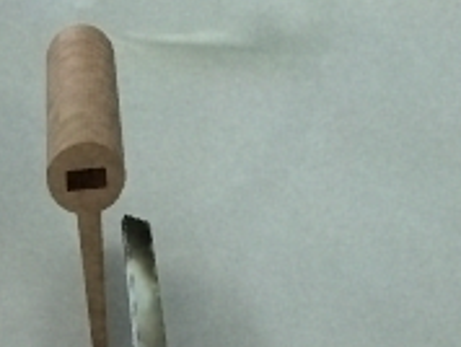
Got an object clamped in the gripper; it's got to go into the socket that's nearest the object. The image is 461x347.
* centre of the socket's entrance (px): (86, 179)
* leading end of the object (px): (135, 222)
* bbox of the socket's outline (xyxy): [64, 166, 107, 191]
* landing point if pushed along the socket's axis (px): (133, 204)
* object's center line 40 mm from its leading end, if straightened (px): (146, 331)

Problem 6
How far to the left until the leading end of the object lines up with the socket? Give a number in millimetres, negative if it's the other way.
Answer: 9.7

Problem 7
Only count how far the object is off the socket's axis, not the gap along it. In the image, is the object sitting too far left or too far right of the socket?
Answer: Right

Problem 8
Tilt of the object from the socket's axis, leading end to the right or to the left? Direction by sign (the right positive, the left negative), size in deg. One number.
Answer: -1

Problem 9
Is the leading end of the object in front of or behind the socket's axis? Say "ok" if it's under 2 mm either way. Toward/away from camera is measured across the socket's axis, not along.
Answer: behind

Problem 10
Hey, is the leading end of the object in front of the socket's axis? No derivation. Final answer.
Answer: no

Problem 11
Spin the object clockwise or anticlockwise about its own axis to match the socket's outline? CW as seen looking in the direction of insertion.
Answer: anticlockwise

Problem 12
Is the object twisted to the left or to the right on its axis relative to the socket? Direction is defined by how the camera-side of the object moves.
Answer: right
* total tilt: 1 degree
